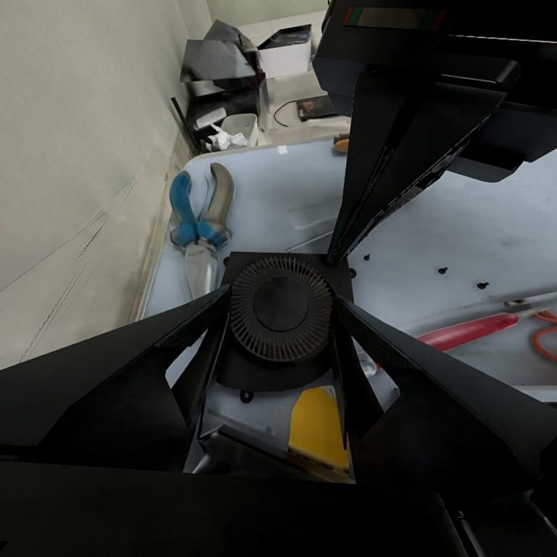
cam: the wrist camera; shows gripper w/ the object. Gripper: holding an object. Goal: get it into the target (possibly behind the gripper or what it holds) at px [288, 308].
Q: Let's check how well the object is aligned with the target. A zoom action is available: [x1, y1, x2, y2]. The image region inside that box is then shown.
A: [200, 220, 380, 400]
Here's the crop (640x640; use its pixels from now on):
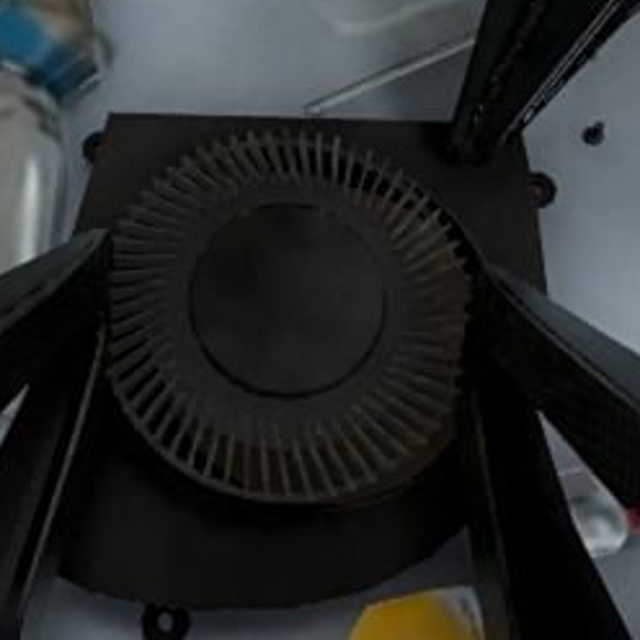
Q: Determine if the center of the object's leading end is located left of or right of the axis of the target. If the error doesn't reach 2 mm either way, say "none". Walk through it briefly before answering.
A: Leading end at (285, 302), target at (314, 314)
Gap along the axis ≈ 8.1 mm
Pushed straight in, it lands at (290, 315)
Its miss has a component of 23.6 px left
Scale that way ≈ 5.8 px/mm
Offset = 23.6 / 5.8 = 4.1 mm
Answer: Left
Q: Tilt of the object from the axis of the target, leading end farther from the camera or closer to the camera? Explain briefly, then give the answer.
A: Leading end at (285, 302)
10 mm back along its center line: (289, 285)
If it were straight, that would be at (279, 283)
The difference has a component of 5.0 px closer to the camera
At about 6.43 px/mm, that's 5.0 / 6.43 = 0.8 mm
Its tail end leans asin(0.8 / 10) = 5° that way, so its leading end points farther from the camera
Answer: Farther
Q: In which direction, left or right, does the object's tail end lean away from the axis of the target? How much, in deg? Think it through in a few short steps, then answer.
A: Leading end at (285, 302)
10 mm back along its center line: (289, 285)
If it were straight, that would be at (279, 283)
The difference has a component of 9.6 px right
At about 6.77 px/mm, that's 9.6 / 6.77 = 1.4 mm
Its tail end leans asin(1.4 / 10) = 8° that way, so its leading end points left
Answer: 8 degrees right
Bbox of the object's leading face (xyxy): [100, 141, 467, 502]
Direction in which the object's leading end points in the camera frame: [-0.05, 0.38, 0.92]
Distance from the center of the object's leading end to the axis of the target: 4.2 mm
